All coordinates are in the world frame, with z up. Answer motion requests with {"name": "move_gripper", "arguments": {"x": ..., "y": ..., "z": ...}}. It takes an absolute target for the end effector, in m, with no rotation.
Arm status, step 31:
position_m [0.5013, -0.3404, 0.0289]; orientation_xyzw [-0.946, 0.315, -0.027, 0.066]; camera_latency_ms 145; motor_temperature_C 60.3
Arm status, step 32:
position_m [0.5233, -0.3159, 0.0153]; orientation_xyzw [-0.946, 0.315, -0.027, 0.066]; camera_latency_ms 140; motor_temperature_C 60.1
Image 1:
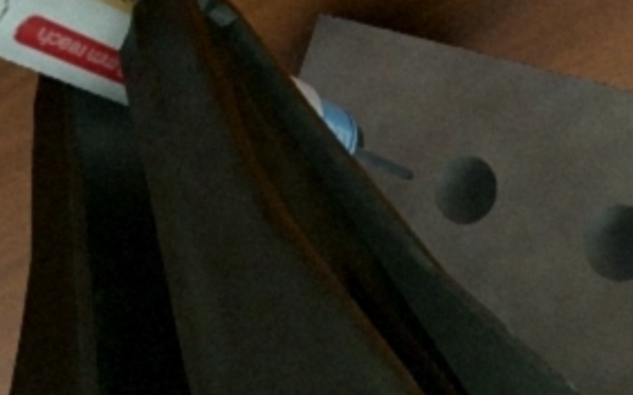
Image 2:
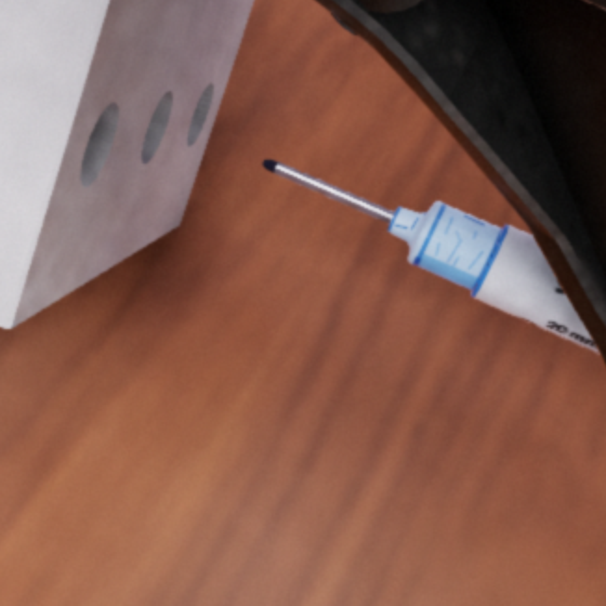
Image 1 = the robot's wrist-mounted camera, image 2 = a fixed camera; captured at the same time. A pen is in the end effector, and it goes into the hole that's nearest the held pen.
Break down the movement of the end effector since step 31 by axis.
[0.0220, 0.0245, -0.0136]
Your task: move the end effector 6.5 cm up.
{"name": "move_gripper", "arguments": {"x": 0.5233, "y": -0.3159, "z": 0.0803}}
